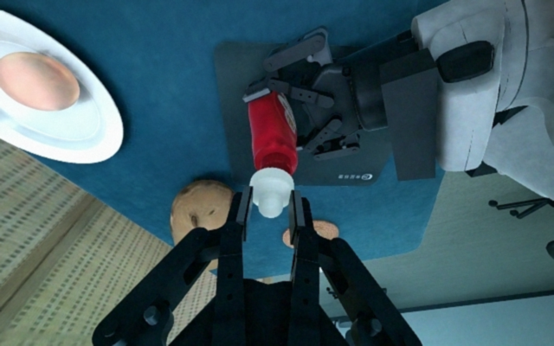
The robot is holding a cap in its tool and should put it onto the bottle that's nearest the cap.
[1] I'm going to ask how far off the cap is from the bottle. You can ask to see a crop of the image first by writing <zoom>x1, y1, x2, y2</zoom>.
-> <zoom>210, 140, 310, 240</zoom>
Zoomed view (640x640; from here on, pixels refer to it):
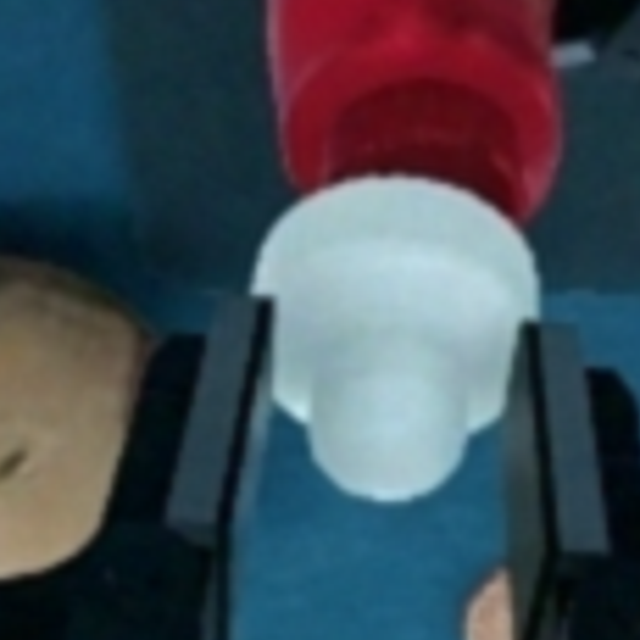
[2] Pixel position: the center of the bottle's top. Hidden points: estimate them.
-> (425, 212)
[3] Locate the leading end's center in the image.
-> (396, 286)
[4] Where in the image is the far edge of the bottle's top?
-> (428, 285)
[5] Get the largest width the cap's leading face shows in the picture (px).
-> 280
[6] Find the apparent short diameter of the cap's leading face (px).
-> 208
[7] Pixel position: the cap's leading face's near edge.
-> (391, 174)
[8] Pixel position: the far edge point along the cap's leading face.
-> (401, 384)
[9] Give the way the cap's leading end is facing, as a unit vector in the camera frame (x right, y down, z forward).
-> [0.02, -0.63, 0.78]
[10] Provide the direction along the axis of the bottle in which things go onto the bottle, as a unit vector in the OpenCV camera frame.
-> [-0.04, -0.68, 0.73]
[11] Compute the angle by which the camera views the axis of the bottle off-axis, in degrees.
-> 43
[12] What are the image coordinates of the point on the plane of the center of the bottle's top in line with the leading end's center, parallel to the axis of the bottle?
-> (394, 227)
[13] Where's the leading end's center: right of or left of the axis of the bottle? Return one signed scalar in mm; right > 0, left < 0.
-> -4.5
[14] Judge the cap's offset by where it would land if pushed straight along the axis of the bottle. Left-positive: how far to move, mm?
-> -4.5 mm
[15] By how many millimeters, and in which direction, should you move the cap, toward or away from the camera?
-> 2.7 mm toward the camera
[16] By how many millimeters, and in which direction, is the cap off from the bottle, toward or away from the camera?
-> 2.7 mm away from the camera
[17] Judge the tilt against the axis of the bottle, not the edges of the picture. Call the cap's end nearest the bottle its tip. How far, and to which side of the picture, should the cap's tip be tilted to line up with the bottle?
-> 3° to the left
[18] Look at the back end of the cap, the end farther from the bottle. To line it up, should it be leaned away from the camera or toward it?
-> Away
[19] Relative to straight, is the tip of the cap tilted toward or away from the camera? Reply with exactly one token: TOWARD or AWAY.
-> AWAY
